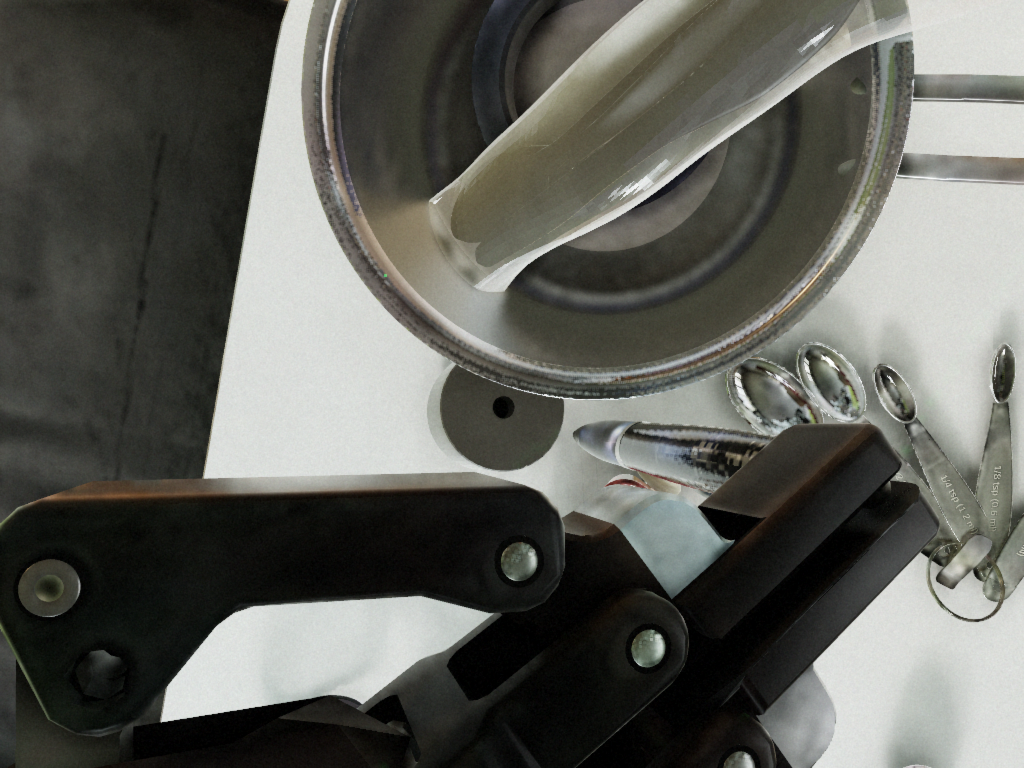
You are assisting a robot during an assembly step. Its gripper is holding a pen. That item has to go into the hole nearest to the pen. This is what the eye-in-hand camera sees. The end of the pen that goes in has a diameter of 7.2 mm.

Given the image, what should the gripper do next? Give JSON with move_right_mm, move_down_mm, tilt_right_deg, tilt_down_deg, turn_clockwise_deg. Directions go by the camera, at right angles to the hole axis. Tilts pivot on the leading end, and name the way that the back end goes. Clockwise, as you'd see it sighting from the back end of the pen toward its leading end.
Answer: {"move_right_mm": -4.9, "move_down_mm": -12.6, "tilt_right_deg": 2, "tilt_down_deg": -4, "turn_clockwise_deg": 0}

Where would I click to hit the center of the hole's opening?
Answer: [503, 407]

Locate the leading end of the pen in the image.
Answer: [577, 435]

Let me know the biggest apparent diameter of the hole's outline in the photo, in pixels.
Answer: 23 px

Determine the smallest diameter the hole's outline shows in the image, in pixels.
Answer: 22 px

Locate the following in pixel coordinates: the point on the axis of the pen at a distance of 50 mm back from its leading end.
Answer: [637, 446]

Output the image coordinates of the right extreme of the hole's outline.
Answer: [514, 407]

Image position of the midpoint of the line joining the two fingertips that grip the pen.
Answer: [865, 469]

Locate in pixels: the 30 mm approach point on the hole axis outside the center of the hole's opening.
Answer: [523, 402]

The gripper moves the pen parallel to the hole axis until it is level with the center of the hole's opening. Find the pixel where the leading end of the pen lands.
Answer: [515, 439]
